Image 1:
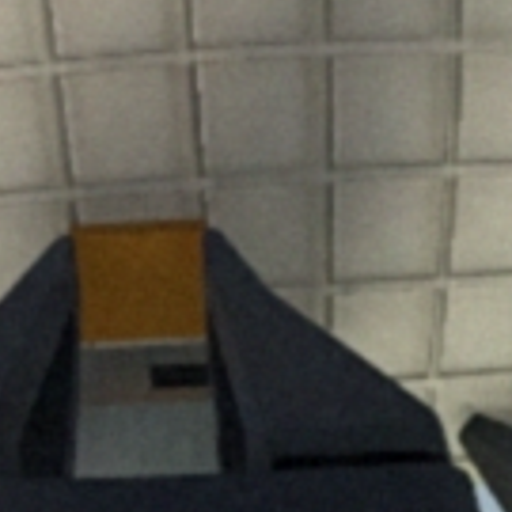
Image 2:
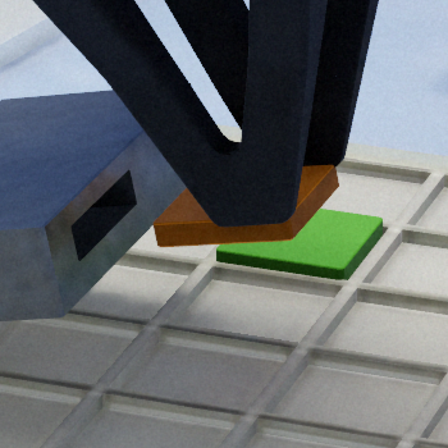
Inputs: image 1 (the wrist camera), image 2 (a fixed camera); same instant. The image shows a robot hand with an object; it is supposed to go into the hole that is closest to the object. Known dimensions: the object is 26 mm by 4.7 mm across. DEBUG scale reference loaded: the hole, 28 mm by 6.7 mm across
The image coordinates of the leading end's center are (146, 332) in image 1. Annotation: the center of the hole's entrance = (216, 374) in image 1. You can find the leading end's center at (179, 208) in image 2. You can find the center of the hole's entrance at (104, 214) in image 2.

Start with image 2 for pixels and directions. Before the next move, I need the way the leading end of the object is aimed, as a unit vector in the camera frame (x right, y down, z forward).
[-0.91, 0.05, 0.41]
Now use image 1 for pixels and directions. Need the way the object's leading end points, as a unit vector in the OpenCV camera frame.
[0.11, 0.72, 0.69]
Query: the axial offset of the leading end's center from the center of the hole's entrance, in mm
8 mm
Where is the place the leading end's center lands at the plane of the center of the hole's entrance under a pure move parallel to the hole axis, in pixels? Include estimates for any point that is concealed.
(149, 361)
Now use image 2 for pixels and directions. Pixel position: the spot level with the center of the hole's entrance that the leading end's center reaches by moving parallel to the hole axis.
(137, 211)
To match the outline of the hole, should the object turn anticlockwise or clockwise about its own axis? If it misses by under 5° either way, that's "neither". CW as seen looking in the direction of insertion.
neither
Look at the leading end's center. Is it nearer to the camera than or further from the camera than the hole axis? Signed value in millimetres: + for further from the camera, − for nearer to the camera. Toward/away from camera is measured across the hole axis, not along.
+14
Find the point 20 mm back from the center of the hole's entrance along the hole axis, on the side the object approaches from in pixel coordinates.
(209, 207)
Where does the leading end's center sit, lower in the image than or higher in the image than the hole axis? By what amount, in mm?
0 mm
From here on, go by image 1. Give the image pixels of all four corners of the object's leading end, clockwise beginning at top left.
(82, 327), (210, 321), (212, 337), (81, 343)
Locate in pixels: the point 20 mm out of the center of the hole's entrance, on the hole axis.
(214, 300)
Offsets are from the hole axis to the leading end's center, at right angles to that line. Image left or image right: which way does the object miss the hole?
Image left
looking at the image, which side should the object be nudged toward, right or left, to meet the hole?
right
